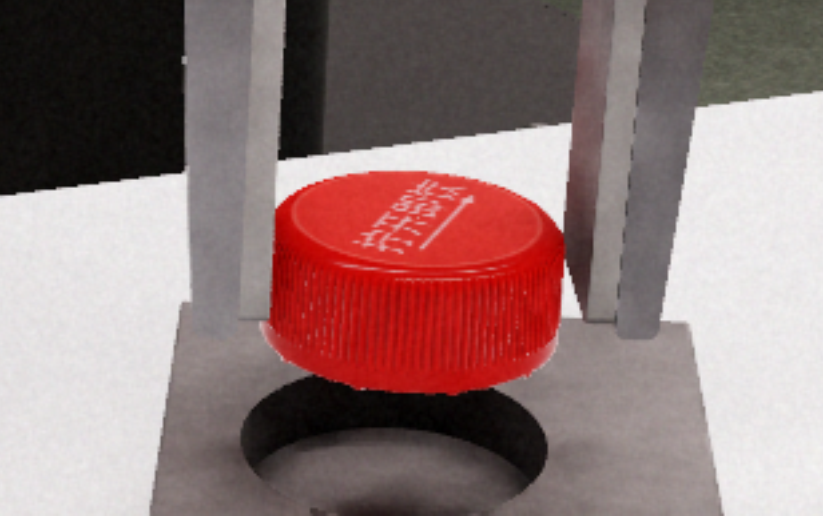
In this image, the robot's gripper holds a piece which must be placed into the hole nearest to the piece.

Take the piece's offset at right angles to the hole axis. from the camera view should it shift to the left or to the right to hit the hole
to the left
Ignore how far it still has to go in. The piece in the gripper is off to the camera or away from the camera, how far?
To the camera, 4.1 mm.
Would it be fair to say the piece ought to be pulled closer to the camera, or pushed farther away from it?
pushed
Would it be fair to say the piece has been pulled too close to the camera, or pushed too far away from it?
pulled
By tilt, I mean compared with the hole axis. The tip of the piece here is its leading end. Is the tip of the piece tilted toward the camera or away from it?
toward
